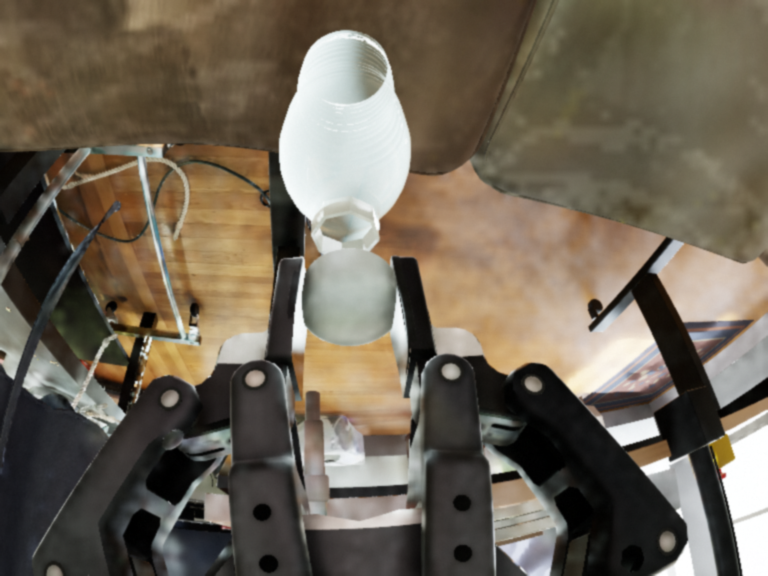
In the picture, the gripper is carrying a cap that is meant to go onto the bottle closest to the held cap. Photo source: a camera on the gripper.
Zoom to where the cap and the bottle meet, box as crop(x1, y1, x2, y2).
crop(240, 150, 450, 360)
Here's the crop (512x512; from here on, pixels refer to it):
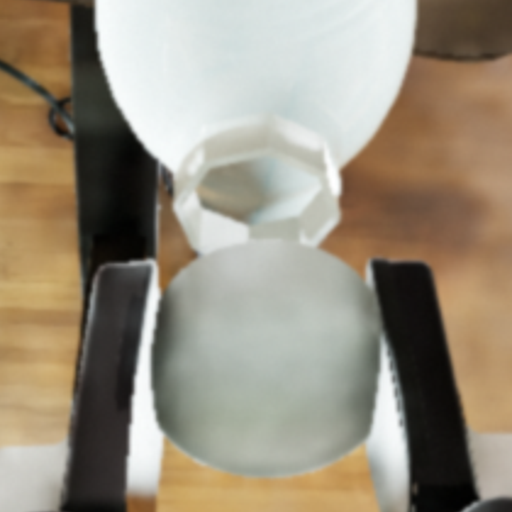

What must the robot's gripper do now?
Tilt the cap's tail end 13° farther from the camera, pivoting on its leading end. Move the cap 1.7 mm farther from the camera. Then push it straight on.
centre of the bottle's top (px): (257, 212)
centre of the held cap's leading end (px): (267, 336)
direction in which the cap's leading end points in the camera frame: [-0.09, -0.62, 0.78]
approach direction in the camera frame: [-0.09, -0.78, 0.62]
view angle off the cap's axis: 38°
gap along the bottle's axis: 24.5 mm
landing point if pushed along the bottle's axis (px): (262, 204)
